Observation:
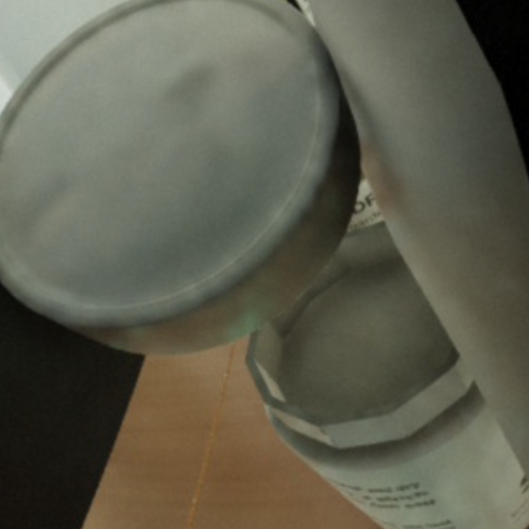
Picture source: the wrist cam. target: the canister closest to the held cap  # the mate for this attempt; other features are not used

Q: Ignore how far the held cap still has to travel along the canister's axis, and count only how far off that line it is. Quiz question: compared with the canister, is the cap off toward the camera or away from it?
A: Away from it

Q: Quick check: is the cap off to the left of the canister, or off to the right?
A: It's off to the left.

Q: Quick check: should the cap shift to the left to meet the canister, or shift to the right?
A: It should shift to the right.

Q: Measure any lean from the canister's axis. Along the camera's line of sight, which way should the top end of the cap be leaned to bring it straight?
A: Away from the camera
